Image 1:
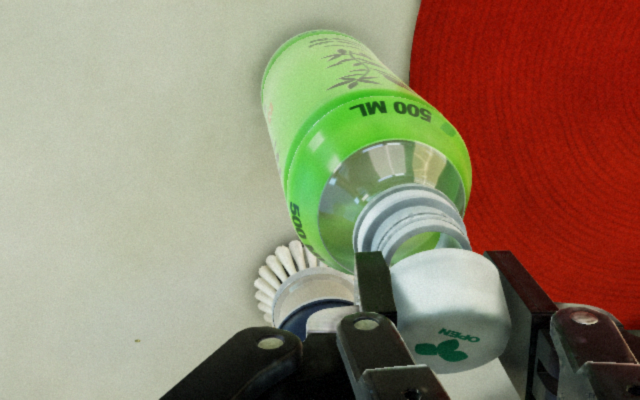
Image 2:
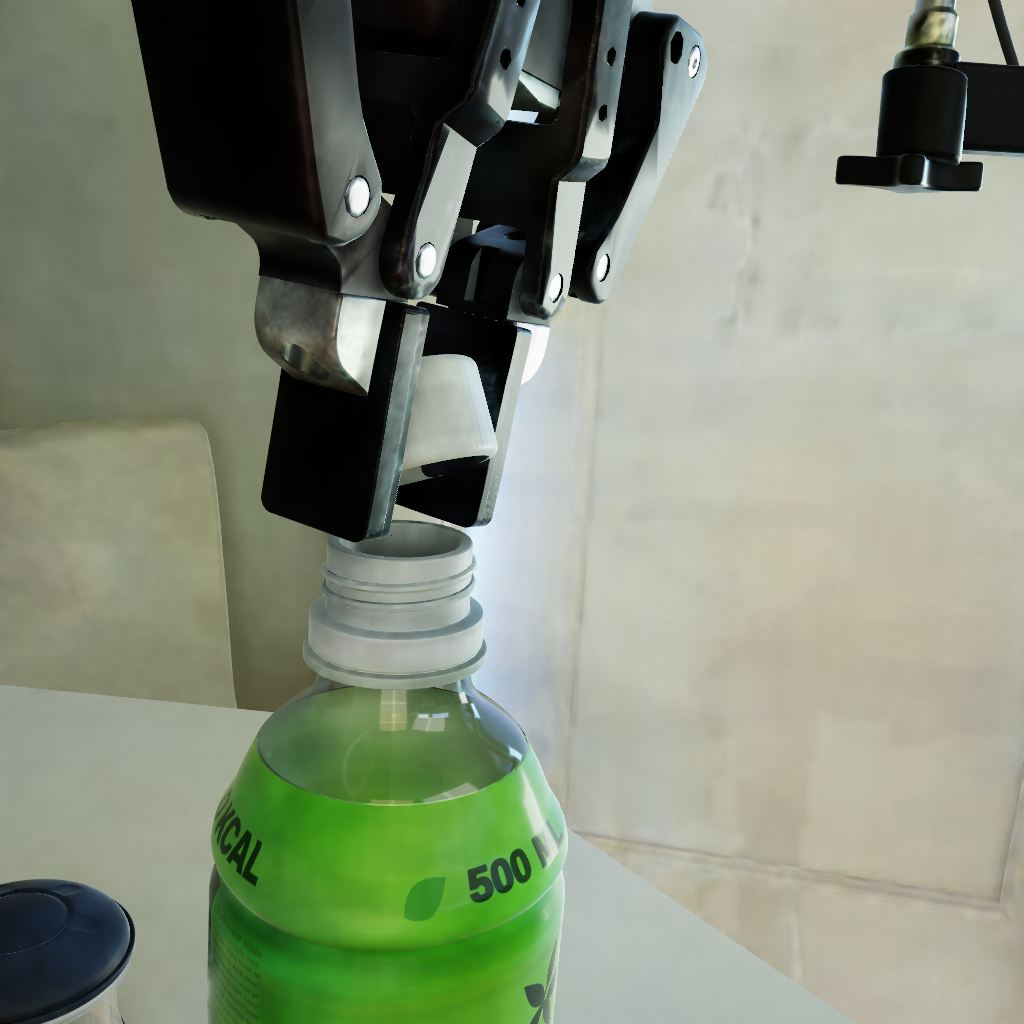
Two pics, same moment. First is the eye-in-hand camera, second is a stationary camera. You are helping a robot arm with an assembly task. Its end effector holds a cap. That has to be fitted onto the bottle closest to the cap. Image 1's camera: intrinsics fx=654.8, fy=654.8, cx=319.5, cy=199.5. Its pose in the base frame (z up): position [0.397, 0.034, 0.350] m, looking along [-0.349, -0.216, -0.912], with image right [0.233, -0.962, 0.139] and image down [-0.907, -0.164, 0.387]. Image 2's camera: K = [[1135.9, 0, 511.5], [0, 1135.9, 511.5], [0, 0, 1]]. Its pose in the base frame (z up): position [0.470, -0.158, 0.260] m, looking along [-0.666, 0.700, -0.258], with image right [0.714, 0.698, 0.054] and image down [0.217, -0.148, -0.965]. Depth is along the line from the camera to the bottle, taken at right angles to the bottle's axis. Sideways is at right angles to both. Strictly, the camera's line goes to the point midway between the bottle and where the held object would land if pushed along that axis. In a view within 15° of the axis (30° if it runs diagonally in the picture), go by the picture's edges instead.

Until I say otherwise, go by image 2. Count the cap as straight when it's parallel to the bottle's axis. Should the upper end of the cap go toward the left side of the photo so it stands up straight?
No

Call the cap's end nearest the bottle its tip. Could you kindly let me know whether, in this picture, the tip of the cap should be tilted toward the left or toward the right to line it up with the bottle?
The tip should be tilted toward the left.

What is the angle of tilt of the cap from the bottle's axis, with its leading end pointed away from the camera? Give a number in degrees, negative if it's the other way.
-19

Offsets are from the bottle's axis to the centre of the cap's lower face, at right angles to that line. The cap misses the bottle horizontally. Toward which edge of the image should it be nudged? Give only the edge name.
left

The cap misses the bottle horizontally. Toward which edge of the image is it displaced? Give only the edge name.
right
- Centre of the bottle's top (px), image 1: (427, 267)
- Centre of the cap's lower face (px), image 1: (438, 284)
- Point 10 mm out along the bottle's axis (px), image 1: (439, 287)
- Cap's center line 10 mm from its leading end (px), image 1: (444, 318)
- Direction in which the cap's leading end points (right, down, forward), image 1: [-0.02, -0.72, 0.69]
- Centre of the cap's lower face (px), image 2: (414, 474)
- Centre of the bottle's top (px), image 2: (400, 538)
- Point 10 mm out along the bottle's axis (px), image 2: (402, 482)
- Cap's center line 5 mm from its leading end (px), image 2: (407, 446)
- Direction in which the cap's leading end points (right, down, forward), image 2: [0.24, 0.97, -0.04]
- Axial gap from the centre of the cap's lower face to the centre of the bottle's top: 12 mm
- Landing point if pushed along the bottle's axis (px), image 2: (412, 539)
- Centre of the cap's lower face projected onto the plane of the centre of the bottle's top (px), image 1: (424, 262)
